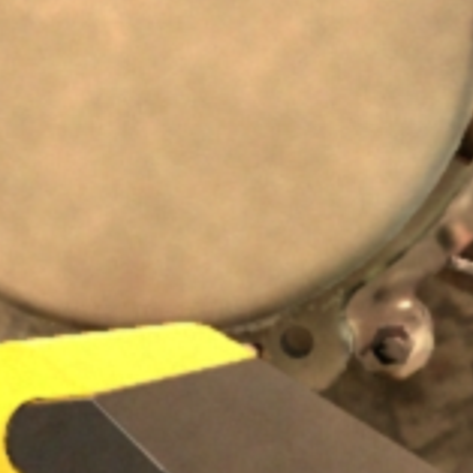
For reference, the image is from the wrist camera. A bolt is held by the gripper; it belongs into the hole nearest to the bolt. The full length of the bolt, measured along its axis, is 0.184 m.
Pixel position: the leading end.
[255, 358]
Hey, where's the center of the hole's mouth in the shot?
[297, 342]
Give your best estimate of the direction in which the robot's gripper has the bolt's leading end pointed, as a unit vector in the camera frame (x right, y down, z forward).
[0.40, 0.01, 0.92]
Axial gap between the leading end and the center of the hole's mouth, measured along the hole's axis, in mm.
Hard to tell when looking along the axis: roughly 0 to 23 mm. A side view would settle it.
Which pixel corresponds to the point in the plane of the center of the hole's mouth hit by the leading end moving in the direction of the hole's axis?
[258, 354]
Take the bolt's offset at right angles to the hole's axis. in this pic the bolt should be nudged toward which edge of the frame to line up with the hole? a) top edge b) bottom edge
a
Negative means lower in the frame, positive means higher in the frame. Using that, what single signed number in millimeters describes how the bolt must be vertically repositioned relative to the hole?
+3 mm
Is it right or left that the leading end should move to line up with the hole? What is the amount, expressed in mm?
7 mm right
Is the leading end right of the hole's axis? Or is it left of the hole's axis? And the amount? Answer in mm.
7 mm left
